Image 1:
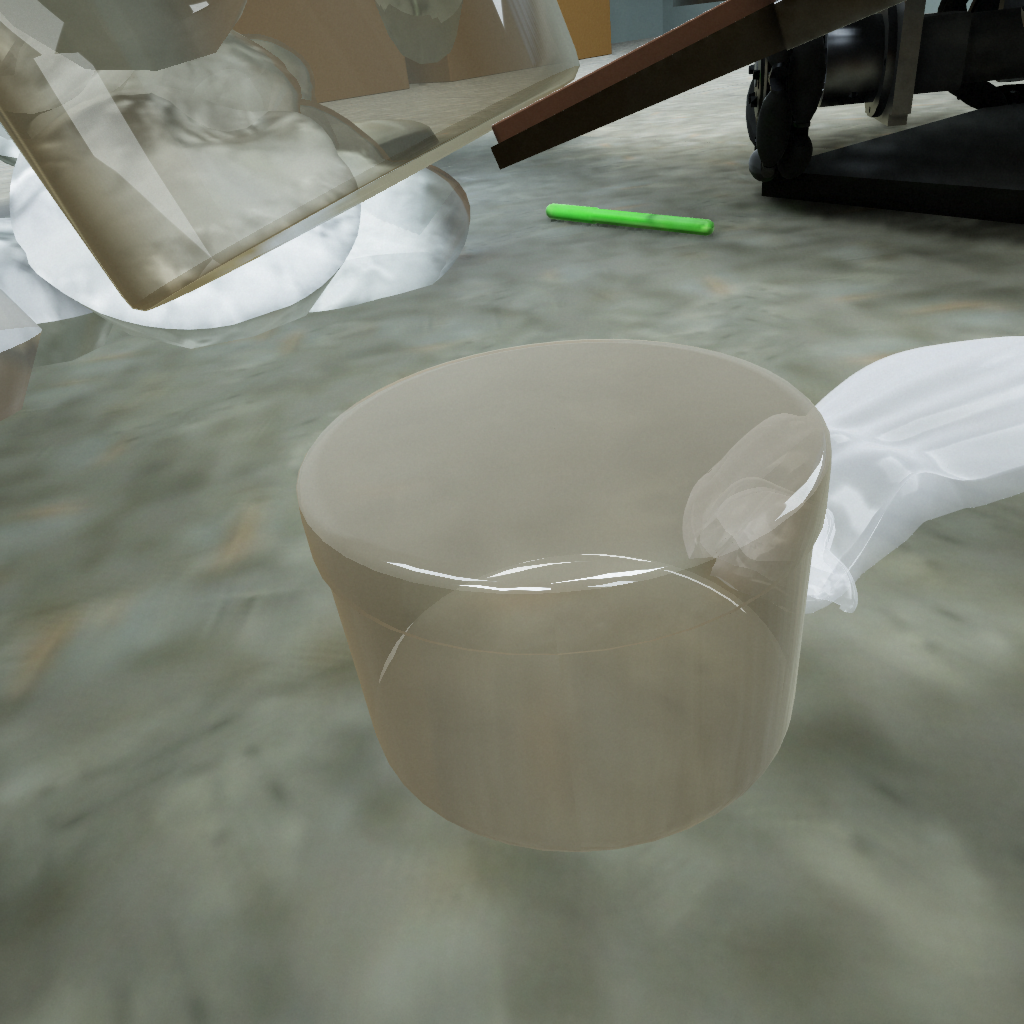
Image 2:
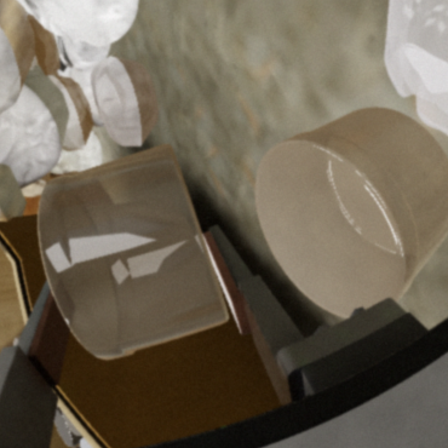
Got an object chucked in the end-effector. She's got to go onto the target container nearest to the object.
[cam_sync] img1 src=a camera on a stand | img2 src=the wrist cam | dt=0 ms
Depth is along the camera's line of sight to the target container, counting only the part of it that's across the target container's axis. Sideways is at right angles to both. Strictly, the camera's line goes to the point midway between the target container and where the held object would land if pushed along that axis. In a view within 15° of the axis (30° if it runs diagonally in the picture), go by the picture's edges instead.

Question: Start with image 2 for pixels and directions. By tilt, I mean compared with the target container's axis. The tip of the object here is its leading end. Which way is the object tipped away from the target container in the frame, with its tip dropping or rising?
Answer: dropping
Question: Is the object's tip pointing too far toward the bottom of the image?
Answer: Yes
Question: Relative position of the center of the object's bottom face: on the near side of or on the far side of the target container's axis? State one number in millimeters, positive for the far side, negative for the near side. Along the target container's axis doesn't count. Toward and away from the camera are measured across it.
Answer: 24
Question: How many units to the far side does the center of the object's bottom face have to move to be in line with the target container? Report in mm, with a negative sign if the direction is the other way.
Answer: -24
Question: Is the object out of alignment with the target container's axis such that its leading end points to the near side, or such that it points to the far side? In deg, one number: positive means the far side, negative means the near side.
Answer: -17.7
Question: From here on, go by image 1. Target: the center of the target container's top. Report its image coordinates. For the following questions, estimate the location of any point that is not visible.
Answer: (554, 428)
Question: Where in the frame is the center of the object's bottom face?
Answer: (360, 197)
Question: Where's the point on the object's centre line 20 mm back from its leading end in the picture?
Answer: (301, 88)
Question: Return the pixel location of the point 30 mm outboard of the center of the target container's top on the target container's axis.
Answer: (538, 262)
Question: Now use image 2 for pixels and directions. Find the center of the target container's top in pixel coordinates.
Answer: (317, 238)
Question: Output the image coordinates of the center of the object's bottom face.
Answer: (200, 231)
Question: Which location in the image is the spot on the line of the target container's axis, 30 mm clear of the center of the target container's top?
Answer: (269, 271)
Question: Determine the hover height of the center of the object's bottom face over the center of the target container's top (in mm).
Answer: 39 mm
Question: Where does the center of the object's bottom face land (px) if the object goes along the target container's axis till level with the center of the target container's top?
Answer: (262, 198)
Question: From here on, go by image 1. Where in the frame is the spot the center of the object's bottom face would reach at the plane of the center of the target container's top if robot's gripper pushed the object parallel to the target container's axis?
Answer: (399, 393)
